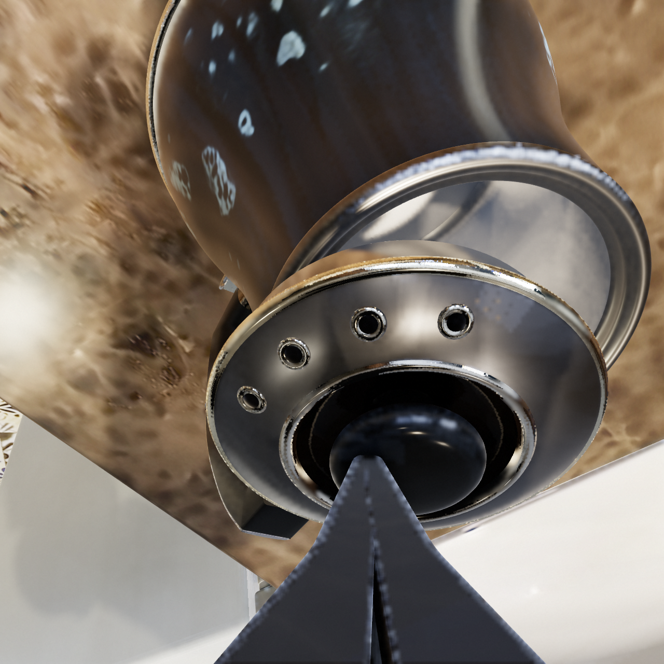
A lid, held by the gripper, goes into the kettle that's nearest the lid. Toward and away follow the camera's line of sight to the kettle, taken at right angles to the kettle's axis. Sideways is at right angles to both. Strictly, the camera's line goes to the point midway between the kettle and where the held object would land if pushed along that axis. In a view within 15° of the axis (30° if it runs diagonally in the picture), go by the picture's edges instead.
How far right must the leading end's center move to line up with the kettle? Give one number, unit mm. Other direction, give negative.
16
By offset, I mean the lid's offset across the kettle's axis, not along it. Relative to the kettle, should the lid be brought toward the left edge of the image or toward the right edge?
It should be brought toward the right edge.
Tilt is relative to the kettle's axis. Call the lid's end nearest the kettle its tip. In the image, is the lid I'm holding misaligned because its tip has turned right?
Yes
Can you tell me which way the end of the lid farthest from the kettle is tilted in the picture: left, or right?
Left
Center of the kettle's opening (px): (462, 341)
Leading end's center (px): (397, 373)
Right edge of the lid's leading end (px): (559, 326)
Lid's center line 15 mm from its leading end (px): (403, 426)
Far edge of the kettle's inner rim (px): (500, 442)
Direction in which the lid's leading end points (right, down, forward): [0.01, -0.65, 0.76]
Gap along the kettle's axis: 7 mm
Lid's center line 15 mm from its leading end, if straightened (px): (416, 424)
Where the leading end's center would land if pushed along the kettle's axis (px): (390, 354)
